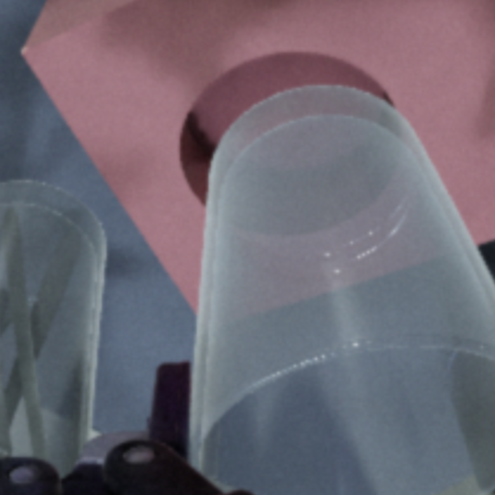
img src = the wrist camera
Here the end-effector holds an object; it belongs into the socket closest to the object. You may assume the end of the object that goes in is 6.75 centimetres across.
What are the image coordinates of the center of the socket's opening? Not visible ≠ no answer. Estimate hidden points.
(291, 151)

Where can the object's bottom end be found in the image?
(316, 175)

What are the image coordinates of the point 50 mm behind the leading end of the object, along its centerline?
(341, 295)

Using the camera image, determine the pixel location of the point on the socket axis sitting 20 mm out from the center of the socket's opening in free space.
(298, 191)

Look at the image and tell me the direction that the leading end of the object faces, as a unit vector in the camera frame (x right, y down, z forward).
[-0.02, -0.67, 0.74]

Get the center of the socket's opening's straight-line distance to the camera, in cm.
22.4 cm

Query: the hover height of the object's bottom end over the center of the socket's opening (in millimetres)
8.7 mm

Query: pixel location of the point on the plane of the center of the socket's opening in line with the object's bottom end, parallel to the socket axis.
(313, 159)

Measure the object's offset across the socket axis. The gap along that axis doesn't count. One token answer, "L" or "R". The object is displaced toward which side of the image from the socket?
R

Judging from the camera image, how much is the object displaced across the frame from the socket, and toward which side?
6.2 mm toward the right

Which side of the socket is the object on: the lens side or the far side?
the far side
